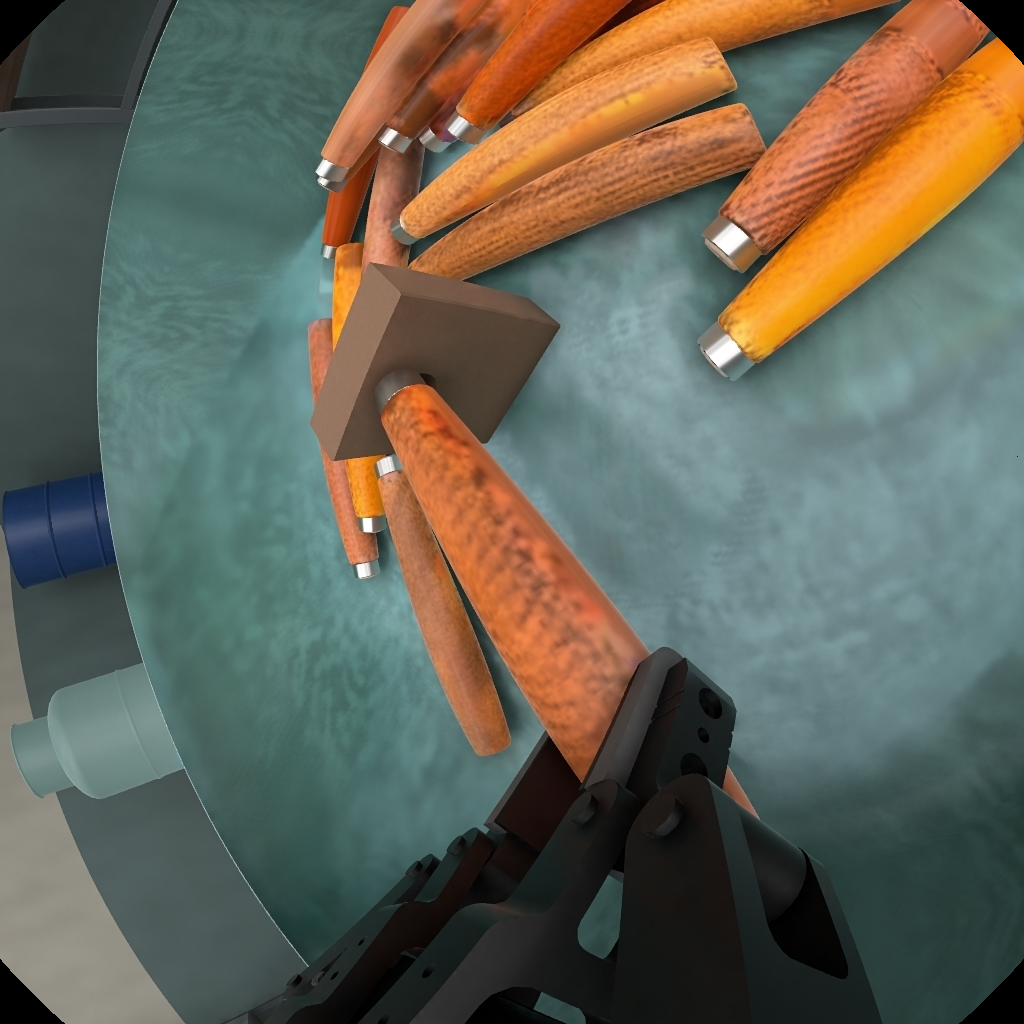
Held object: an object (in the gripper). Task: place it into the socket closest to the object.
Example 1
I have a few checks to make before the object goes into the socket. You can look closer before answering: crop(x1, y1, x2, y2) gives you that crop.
crop(310, 290, 540, 520)
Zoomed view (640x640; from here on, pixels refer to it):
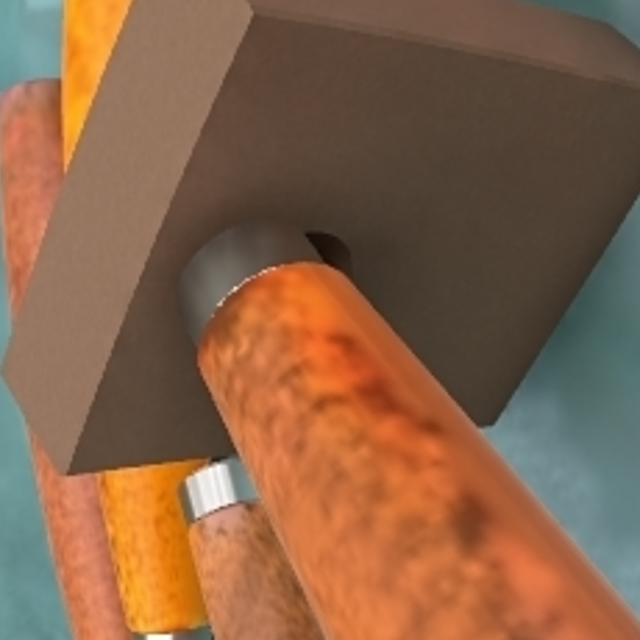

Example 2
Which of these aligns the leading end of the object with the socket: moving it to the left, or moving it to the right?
right

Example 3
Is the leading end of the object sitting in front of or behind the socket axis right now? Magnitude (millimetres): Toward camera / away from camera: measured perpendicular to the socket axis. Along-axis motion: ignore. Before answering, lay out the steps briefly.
Leading end at (240, 272), socket at (286, 295)
Gap along the axis ≈ 1.8 mm
Pushed straight in, it lands at (233, 263)
Its miss has a component of 57.9 px toward the viewer
Scale that way ≈ 5.14 px/mm
Offset = 57.9 / 5.14 = 11.3 mm
Answer: in front, 11.3 mm

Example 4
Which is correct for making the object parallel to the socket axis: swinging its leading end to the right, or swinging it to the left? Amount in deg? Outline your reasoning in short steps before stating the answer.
Leading end at (240, 272)
50 mm back along its center line: (443, 585)
If it were straight, that would be at (482, 578)
The difference has a component of 33.9 px to the left
At about 10.23 px/mm, that's 33.9 / 10.23 = 3.3 mm
Its rear end leans asin(3.3 / 50) = 4° that way, so its leading end points to the right
Answer: left, 4°

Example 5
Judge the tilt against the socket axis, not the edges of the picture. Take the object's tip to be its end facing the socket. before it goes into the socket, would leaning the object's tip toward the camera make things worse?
no

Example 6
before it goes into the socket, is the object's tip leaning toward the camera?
no

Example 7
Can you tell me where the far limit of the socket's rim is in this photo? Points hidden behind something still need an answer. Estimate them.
(314, 331)

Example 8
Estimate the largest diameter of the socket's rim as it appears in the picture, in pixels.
156 px

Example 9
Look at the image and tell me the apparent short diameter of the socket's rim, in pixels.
95 px

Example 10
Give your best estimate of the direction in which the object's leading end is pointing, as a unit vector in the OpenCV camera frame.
[-0.52, -0.75, 0.41]
